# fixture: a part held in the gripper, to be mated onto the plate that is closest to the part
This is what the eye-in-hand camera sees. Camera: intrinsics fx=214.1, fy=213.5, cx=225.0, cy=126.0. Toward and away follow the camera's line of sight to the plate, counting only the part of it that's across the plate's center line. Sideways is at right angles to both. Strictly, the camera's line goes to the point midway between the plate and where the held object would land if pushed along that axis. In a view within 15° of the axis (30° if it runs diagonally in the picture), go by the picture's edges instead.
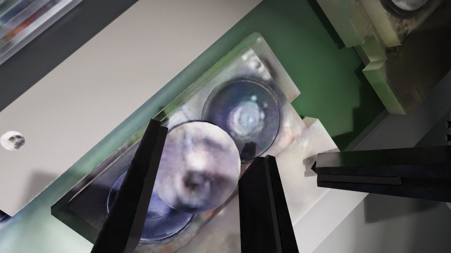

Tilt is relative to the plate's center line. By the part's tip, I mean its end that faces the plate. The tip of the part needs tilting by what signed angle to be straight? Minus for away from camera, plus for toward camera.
+9°
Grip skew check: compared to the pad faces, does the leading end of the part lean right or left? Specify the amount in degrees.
Can't tell exactly from this view: probably between 23 deg left and 13 deg right. A closer look or another angle would help.
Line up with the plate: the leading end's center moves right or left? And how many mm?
right, 1.9 mm
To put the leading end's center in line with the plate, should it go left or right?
right
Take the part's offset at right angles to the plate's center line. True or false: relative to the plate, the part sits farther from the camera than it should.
False
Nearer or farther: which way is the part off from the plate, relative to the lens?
Nearer
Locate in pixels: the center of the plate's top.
[201, 162]
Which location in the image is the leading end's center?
[199, 166]
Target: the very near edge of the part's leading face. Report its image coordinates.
[179, 125]
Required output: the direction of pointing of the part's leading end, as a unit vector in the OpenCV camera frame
[-0.37, 0.07, 0.93]
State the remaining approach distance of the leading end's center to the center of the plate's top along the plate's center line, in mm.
12.7 mm
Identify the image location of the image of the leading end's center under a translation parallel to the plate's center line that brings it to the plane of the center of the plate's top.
[196, 159]
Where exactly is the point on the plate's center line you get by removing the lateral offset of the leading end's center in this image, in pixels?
[205, 170]
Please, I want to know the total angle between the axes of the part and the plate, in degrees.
14 deg
